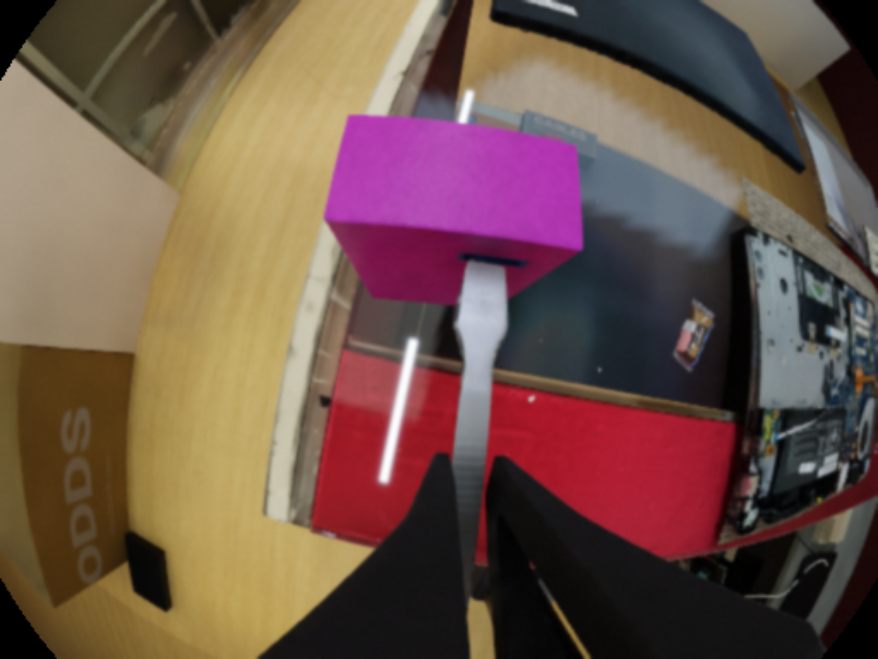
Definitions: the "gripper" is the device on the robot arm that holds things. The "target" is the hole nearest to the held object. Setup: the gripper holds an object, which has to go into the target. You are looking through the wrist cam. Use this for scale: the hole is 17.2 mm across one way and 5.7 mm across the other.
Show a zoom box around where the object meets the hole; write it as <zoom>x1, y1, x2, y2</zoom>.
<zoom>390, 160, 670, 440</zoom>
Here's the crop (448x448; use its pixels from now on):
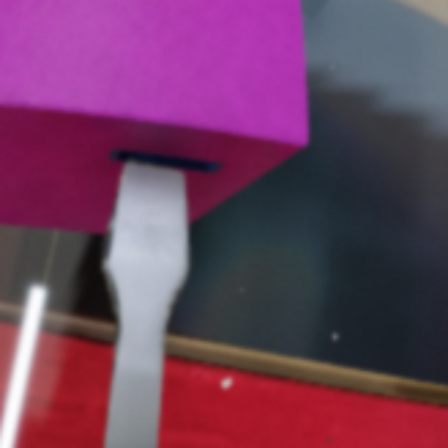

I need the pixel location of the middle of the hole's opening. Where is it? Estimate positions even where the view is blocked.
[166, 161]

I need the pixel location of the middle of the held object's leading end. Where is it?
[154, 162]

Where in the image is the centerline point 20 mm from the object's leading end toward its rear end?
[146, 284]

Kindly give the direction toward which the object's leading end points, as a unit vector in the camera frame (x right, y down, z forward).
[0.09, -0.99, 0.11]

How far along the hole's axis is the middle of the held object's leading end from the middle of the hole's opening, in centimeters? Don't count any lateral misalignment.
0.23 cm

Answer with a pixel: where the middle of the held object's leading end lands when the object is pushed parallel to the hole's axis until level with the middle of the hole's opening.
[155, 148]

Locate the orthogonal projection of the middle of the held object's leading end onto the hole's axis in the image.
[165, 174]

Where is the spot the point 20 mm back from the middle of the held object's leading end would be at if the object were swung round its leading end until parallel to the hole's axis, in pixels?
[146, 284]

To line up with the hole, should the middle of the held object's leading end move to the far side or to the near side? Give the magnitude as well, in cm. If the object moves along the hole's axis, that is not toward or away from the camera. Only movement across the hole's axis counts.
far side, 0.65 cm

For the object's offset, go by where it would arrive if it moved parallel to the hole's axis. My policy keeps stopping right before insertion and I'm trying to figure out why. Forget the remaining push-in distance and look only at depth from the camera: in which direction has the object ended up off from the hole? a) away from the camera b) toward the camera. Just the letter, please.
b

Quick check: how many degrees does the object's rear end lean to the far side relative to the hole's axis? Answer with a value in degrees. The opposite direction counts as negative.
-0.9
